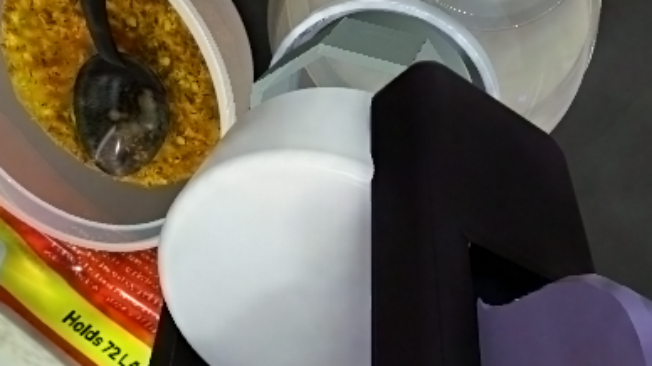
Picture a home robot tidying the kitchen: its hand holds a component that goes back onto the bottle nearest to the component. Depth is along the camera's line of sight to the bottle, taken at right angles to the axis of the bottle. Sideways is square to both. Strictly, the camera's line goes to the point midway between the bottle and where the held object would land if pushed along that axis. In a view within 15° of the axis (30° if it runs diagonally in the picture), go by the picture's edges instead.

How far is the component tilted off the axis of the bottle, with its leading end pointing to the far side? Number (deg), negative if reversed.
0

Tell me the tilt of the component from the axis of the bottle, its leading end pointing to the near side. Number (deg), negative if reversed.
0

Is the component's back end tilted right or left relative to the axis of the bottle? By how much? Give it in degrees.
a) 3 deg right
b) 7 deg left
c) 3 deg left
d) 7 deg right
a

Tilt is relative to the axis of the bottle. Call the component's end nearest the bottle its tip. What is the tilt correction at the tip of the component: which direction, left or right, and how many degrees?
Right, 3°

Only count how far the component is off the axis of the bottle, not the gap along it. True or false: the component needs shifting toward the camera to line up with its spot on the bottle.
True
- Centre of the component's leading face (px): [349, 221]
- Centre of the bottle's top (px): [346, 153]
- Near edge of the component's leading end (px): [417, 108]
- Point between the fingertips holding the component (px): [355, 197]
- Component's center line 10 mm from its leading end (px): [323, 279]
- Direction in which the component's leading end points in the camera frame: [0.23, -0.41, 0.88]
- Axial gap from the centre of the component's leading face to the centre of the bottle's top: 9 mm
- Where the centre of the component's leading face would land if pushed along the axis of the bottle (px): [371, 179]
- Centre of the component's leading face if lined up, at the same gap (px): [321, 193]
